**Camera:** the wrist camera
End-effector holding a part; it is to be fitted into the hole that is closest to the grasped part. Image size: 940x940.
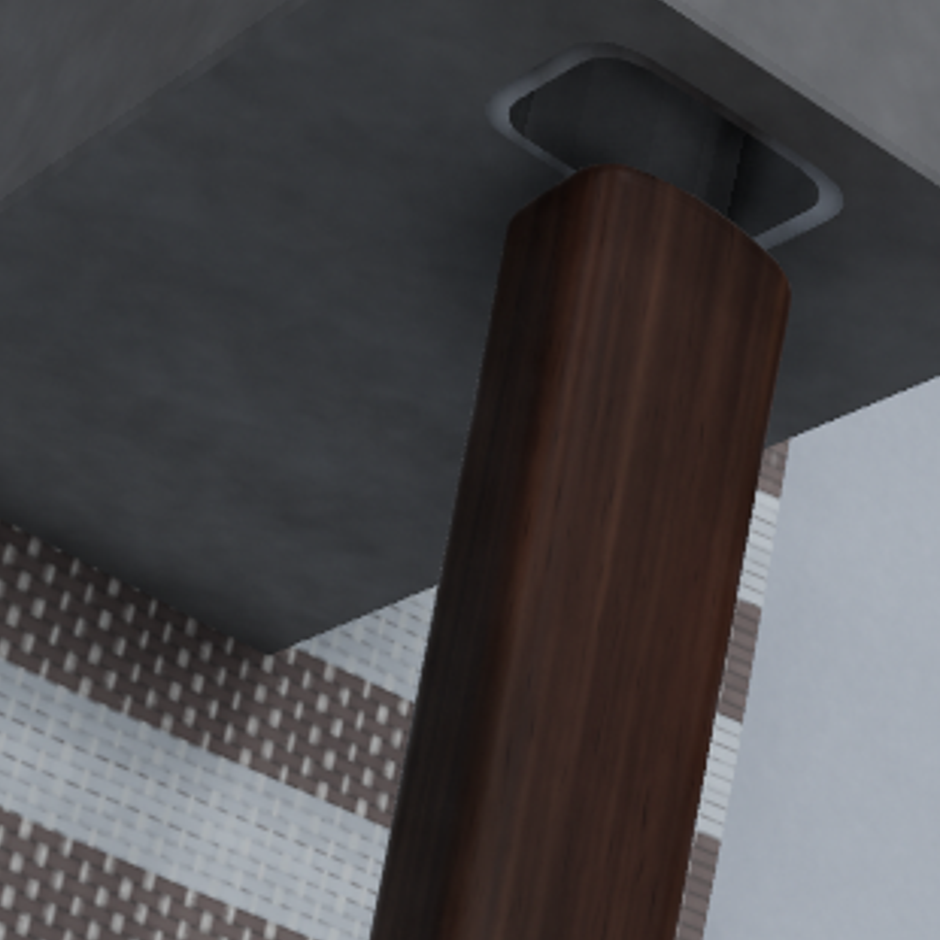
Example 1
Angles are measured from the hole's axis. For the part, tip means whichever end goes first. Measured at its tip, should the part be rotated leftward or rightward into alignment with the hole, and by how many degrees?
Rightward, 2°
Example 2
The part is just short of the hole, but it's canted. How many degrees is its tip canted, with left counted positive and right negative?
+2°
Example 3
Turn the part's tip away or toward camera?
toward
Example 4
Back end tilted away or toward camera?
toward
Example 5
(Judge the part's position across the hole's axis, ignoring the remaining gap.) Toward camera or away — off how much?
3 mm away from the camera.
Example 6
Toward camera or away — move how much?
3 mm toward the camera.
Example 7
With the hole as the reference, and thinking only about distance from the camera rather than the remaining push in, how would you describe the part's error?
Further from the camera than the target
